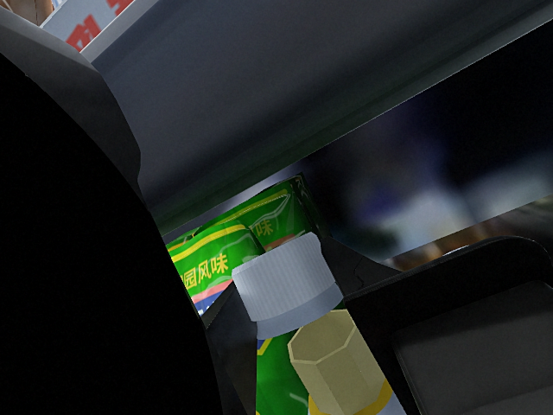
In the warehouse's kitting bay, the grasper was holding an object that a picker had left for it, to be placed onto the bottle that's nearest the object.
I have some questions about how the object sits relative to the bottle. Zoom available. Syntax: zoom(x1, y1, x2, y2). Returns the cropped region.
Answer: zoom(220, 225, 410, 415)
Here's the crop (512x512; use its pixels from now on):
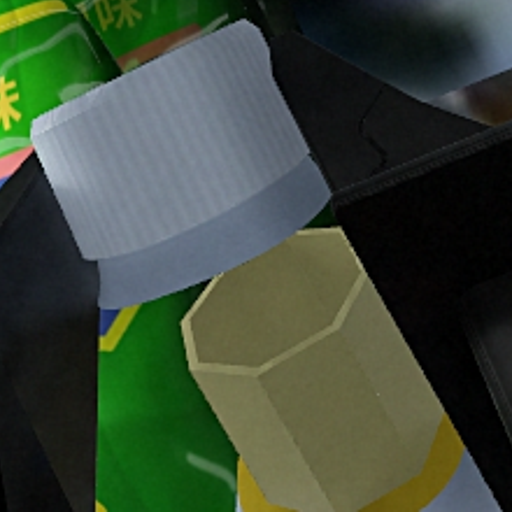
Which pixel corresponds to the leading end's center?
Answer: [218, 237]
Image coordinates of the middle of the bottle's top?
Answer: [272, 294]
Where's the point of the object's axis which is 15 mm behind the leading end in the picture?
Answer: [173, 140]
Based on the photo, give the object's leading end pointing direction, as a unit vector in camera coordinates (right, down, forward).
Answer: [0.43, 0.89, -0.14]
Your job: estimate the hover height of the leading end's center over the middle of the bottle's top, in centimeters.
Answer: 1.12
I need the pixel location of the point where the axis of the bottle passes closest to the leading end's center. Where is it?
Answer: [235, 229]
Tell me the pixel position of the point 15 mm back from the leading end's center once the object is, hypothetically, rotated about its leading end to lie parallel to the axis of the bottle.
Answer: [167, 149]
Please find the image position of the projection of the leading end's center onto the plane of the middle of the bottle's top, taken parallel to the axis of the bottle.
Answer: [255, 302]
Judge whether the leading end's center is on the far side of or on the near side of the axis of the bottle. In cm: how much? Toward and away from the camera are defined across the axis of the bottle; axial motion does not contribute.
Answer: 0.05 cm to the far side
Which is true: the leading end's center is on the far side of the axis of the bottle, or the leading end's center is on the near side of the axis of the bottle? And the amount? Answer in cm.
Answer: 0.05 cm to the far side
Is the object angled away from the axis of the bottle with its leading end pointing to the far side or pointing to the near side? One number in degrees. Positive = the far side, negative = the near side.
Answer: -13
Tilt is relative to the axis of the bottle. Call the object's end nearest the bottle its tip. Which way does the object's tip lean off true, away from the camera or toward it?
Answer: Toward
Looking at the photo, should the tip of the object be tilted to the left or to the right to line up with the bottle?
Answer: To the right.
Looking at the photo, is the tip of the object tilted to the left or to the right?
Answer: To the left.
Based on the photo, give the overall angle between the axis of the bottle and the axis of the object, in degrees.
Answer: 14
